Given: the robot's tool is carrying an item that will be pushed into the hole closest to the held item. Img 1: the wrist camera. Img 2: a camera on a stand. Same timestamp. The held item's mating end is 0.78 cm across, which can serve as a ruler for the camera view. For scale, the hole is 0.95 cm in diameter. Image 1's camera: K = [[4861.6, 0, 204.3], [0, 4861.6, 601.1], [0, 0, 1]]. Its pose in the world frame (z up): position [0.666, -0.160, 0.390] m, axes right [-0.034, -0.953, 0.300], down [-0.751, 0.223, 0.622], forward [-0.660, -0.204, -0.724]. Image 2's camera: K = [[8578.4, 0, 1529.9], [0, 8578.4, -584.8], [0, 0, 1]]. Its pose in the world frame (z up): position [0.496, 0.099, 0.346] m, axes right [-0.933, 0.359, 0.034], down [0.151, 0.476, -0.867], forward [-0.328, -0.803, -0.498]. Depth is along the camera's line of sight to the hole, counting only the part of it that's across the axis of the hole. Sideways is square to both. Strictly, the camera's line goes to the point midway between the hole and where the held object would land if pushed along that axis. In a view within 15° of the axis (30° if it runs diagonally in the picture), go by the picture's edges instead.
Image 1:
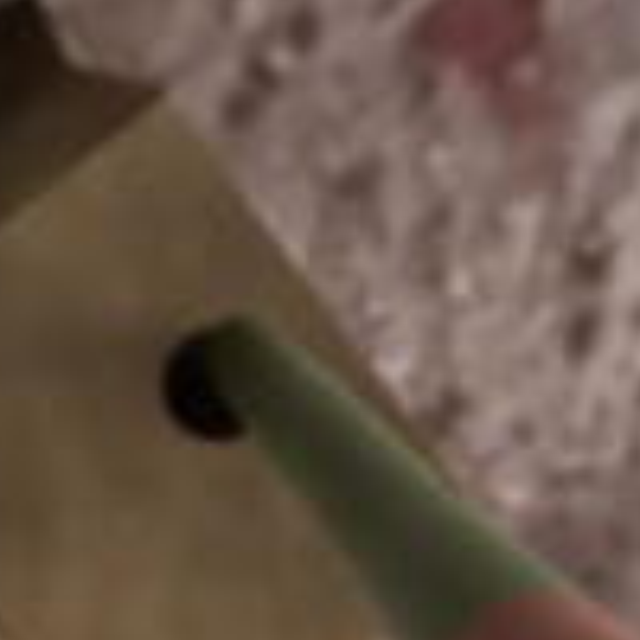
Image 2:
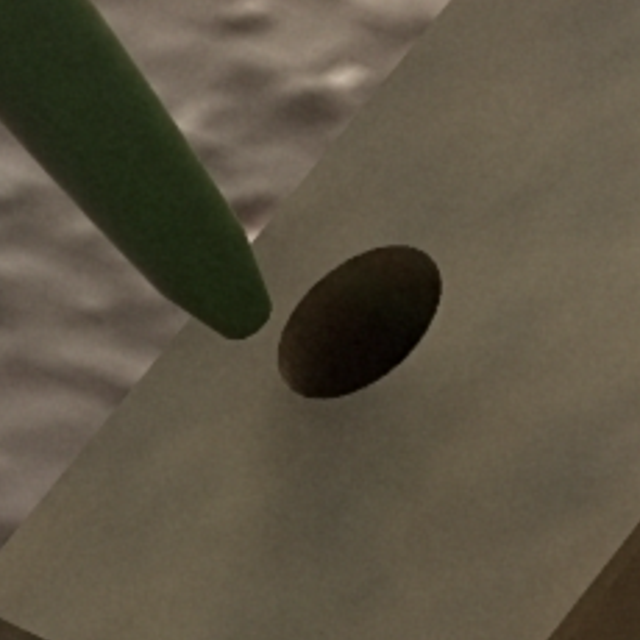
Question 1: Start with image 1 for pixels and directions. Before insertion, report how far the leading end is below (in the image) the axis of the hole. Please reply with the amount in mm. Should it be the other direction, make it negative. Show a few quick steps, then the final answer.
Leading end at [230, 335], hole at [219, 384]
Gap along the axis ≈ 3.8 mm
Pushed straight in, it lands at [220, 331]
Its miss has a component of 53.0 px toward the top of the picture
Scale that way ≈ 12.16 px/mm
Offset = 53.0 / 12.16 = 4.4 mm
Answer: -4.4

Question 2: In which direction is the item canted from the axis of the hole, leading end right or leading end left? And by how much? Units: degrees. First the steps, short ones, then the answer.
Leading end at [230, 335]
50 mm back along its center line: [340, 465]
If it were straight, that would be at [393, 408]
The difference has a component of 50.8 px left
At about 13.59 px/mm, that's 50.8 / 13.59 = 3.7 mm
Its tail end leans asin(3.7 / 50) = 4° that way, so its leading end points right
Answer: 4 deg right

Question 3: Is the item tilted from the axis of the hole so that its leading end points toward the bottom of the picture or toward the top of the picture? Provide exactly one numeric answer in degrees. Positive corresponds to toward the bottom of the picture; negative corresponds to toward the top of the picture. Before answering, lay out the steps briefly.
Leading end at [230, 335]
50 mm back along its center line: [340, 465]
If it were straight, that would be at [393, 408]
The difference has a component of 56.0 px toward the bottom of the picture
At about 13.95 px/mm, that's 56.0 / 13.95 = 4.0 mm
Its tail end leans asin(4.0 / 50) = 5° that way, so its leading end points toward the top of the picture
Answer: -5
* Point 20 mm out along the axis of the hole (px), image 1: [277, 413]
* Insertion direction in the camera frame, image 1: [-0.23, -0.16, 0.96]
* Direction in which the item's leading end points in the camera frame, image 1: [-0.15, -0.24, 0.96]
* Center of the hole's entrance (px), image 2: [359, 321]
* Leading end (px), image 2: [244, 315]
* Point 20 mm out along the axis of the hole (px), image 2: [144, 76]
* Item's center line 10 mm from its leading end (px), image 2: [152, 197]
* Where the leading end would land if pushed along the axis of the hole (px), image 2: [284, 360]

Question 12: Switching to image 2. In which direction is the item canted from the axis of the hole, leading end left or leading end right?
Left

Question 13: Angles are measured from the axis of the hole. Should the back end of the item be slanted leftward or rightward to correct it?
It should be slanted leftward.
